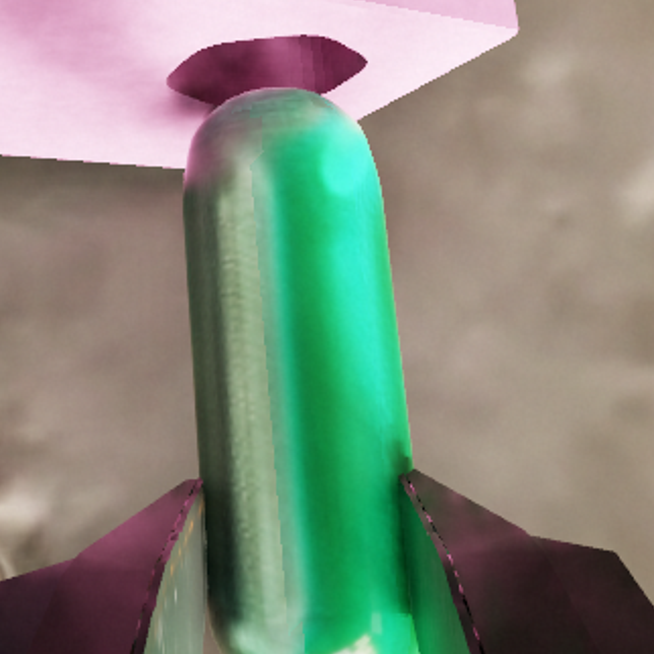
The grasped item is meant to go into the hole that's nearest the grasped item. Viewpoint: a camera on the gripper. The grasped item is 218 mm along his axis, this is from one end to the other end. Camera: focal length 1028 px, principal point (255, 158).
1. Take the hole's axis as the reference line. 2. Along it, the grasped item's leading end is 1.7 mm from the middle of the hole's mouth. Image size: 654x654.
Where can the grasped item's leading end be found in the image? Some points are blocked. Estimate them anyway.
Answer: (270, 93)
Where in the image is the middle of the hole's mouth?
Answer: (266, 73)
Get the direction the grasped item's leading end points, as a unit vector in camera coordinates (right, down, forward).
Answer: [-0.08, -0.96, 0.27]
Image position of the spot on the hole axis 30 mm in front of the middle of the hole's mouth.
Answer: (292, 350)
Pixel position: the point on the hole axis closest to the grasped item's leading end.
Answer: (267, 87)
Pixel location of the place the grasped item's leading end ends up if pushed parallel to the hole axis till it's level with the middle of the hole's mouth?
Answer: (269, 79)
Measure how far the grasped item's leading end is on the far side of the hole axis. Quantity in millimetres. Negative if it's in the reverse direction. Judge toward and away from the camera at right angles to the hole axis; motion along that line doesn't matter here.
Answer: 2.1
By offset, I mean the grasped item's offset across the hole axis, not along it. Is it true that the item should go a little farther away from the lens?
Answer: No
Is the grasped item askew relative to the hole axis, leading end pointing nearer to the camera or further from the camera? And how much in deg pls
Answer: Nearer, 1°
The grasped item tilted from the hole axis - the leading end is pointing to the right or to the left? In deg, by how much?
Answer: 0°
